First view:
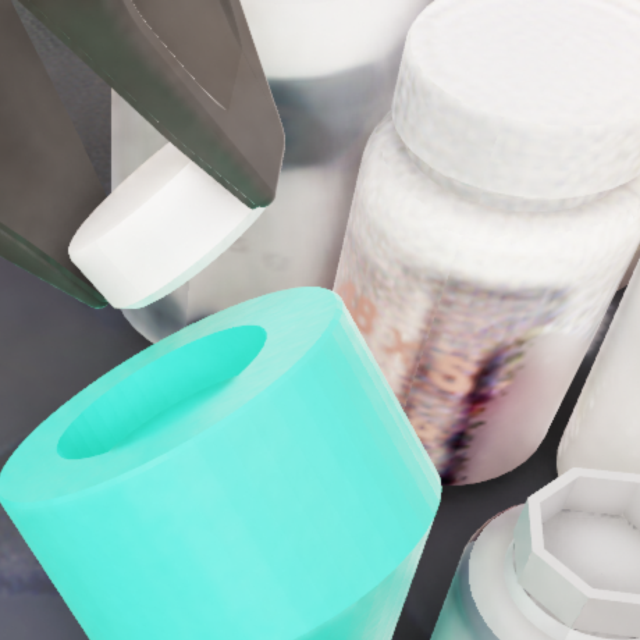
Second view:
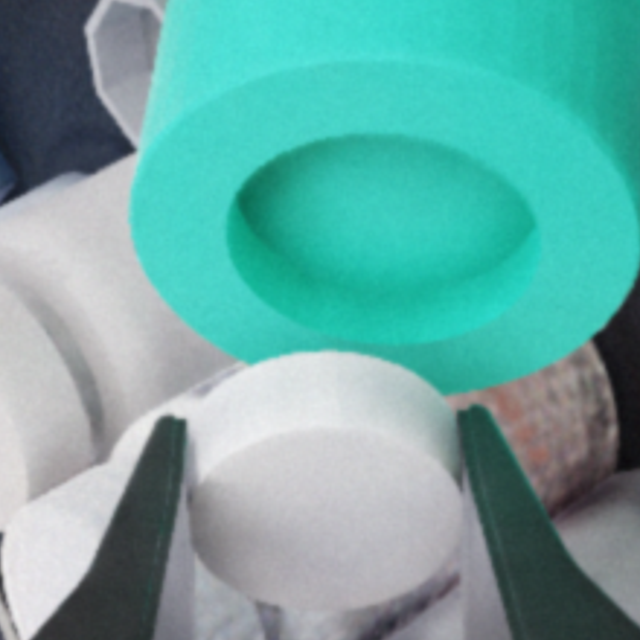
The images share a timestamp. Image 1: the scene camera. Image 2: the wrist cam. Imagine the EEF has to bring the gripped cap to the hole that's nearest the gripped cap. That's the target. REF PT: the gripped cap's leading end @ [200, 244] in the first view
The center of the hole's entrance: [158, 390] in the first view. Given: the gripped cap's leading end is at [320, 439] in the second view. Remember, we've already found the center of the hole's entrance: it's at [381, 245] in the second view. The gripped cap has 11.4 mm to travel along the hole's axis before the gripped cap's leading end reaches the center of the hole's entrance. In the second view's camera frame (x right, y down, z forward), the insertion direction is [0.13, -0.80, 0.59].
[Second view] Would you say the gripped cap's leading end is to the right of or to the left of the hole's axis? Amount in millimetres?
3.9 mm left
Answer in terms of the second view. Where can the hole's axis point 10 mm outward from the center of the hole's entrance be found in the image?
[373, 327]
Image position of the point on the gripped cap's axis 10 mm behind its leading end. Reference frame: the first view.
[150, 186]
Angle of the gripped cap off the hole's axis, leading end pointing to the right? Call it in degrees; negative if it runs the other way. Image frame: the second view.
-7
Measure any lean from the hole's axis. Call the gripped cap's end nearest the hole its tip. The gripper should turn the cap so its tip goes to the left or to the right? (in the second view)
So the tip goes to the right.
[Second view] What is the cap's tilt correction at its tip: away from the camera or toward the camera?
The tip needs 8° toward the camera.
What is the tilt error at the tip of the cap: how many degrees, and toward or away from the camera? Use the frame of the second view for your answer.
8° away from the camera
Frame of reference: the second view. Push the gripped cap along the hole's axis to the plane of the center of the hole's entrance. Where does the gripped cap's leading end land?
[330, 348]
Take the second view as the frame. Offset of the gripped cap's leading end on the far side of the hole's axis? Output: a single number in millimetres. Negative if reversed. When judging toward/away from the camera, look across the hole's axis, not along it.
16.4
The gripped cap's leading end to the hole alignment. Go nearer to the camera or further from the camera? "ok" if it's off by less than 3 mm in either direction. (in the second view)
nearer
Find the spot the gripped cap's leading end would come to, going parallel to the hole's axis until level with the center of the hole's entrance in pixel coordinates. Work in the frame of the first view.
[243, 319]
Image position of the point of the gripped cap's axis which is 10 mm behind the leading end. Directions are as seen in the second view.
[324, 517]
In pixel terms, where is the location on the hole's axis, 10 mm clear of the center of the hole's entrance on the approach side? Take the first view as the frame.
[117, 323]
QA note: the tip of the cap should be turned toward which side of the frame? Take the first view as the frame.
Left
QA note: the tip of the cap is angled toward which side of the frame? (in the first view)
Right
